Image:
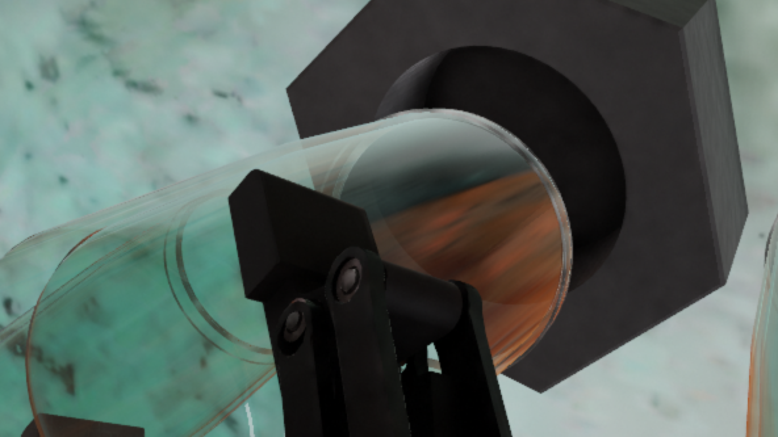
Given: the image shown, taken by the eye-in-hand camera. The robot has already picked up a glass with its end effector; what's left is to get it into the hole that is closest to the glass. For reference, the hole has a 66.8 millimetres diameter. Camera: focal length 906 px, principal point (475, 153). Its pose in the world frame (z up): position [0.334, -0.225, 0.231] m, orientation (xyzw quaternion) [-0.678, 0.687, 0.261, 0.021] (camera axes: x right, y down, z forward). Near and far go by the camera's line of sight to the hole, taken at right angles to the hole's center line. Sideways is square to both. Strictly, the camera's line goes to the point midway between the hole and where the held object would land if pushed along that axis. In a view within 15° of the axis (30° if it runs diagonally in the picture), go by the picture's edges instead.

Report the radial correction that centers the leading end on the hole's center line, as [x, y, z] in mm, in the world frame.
[12.5, -8.8, 0.0]
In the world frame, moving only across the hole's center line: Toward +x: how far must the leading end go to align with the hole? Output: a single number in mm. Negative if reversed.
12.5
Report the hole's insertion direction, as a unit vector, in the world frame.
[0.00, 0.00, -1.00]
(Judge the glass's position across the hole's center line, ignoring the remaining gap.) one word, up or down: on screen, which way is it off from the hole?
down
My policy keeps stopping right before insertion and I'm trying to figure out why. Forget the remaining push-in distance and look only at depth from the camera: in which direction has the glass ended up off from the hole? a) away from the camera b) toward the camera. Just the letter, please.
a
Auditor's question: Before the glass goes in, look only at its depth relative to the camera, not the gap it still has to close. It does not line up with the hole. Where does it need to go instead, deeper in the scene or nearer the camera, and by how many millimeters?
Nearer the camera, 15.0 mm
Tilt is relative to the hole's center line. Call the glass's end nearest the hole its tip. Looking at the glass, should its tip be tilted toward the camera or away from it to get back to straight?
toward
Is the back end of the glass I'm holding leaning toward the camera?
Yes.
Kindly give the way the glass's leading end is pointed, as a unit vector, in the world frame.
[-0.21, 0.00, -0.98]
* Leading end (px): (445, 241)
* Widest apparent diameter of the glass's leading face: 268 px
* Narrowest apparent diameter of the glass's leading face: 236 px
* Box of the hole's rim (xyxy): [368, 45, 626, 304]
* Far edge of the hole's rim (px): (411, 258)
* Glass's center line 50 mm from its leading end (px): (335, 298)
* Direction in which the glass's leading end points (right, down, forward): [0.39, -0.13, 0.91]
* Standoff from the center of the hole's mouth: 9.8 mm
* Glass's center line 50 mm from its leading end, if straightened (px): (338, 347)
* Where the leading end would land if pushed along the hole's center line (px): (461, 225)
